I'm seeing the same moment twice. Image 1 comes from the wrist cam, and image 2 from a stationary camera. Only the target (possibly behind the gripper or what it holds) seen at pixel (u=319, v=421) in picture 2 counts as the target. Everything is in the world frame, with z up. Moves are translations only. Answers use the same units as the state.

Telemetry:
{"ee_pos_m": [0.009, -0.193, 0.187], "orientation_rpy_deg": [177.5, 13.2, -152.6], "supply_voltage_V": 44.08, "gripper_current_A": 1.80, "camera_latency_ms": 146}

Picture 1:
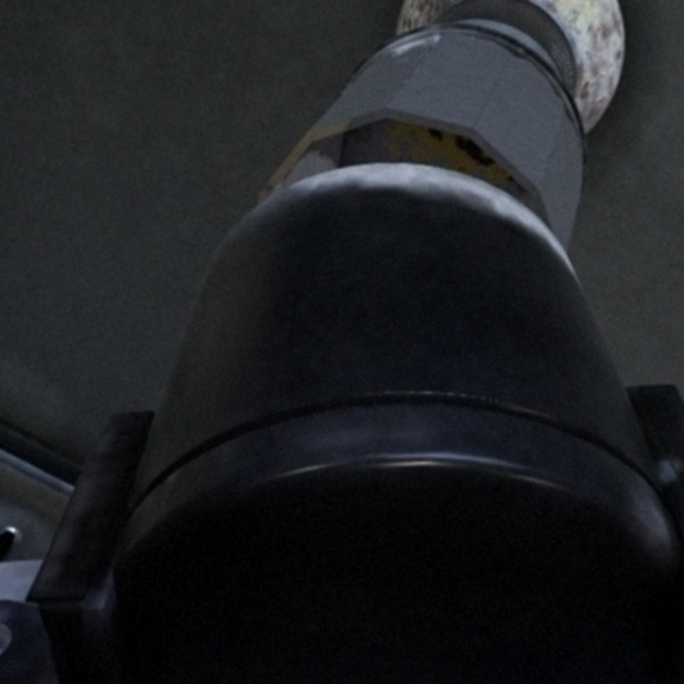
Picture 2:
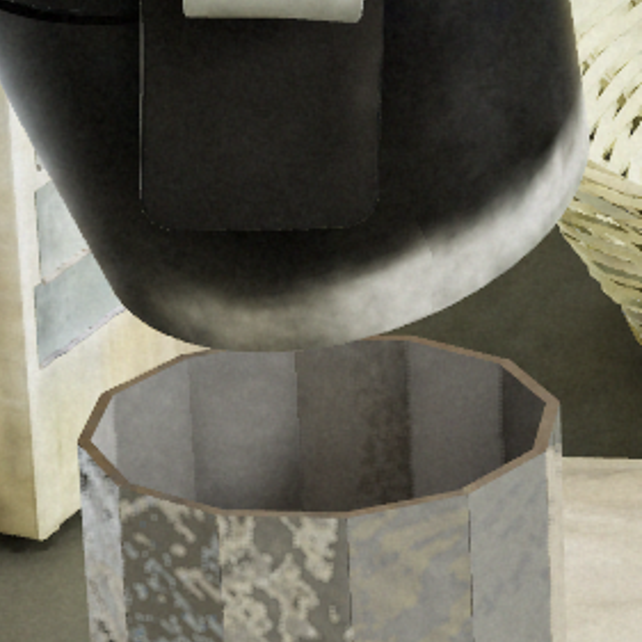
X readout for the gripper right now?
0.009 m
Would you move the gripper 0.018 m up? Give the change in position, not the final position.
[0.000, 0.000, 0.018]
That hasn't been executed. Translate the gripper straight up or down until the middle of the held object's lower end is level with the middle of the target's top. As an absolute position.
[0.009, -0.193, 0.162]
